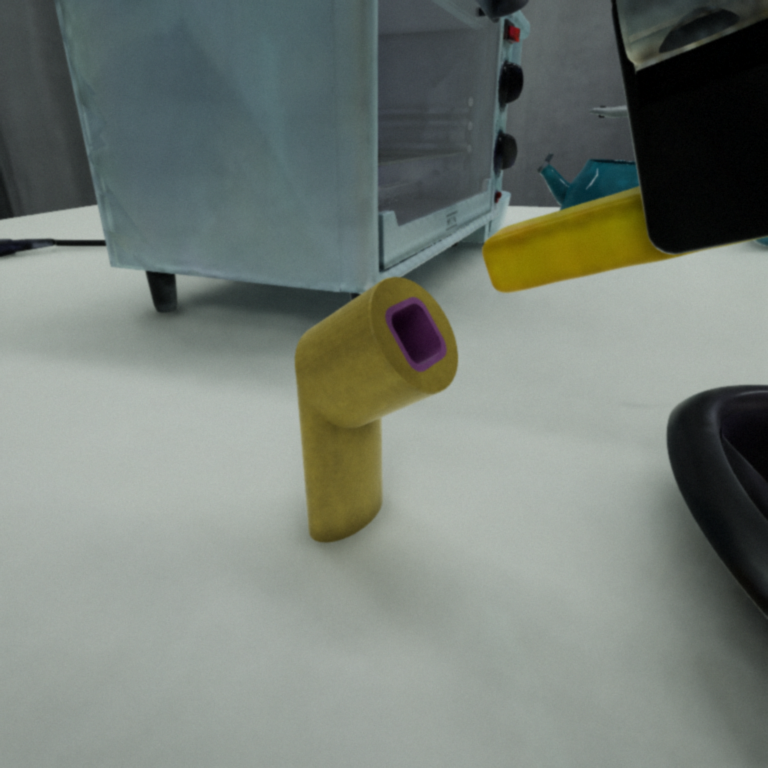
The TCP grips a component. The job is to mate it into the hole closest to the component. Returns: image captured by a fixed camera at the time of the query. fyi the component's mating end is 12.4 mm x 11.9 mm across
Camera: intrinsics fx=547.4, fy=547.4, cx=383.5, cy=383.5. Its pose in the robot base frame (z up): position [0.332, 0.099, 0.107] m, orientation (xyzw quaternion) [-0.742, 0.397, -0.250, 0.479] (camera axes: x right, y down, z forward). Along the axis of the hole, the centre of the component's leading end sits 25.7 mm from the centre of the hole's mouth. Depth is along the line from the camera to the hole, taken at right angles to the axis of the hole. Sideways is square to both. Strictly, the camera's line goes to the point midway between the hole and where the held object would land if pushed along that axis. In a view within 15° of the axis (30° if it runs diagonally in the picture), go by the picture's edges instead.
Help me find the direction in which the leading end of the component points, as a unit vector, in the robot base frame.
[0.00, 0.94, -0.34]
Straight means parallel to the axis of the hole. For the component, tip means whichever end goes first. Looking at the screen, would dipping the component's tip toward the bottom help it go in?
Yes
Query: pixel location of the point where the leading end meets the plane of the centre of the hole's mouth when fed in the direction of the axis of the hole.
[406, 314]
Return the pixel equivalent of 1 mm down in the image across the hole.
4.2
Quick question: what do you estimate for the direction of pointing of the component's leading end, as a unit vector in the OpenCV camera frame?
[-0.77, 0.09, 0.63]
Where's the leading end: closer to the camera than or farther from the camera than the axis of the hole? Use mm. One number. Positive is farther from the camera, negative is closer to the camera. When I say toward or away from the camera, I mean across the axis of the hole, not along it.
-0.4
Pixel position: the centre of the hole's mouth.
[417, 333]
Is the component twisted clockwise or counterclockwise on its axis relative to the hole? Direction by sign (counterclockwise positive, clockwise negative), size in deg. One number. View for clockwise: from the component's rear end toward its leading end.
7
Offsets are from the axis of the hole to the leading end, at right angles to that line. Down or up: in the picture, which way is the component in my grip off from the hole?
up
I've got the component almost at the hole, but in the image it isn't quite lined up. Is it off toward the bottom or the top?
top
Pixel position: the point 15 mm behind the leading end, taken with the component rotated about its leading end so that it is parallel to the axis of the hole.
[558, 225]
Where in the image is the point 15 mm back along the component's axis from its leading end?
[565, 244]
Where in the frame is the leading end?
[493, 263]
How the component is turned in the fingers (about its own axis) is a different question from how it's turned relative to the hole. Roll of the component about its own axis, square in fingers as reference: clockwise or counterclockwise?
counterclockwise
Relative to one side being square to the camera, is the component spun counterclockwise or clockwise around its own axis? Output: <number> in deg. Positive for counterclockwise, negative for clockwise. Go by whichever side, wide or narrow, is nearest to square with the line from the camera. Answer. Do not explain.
13
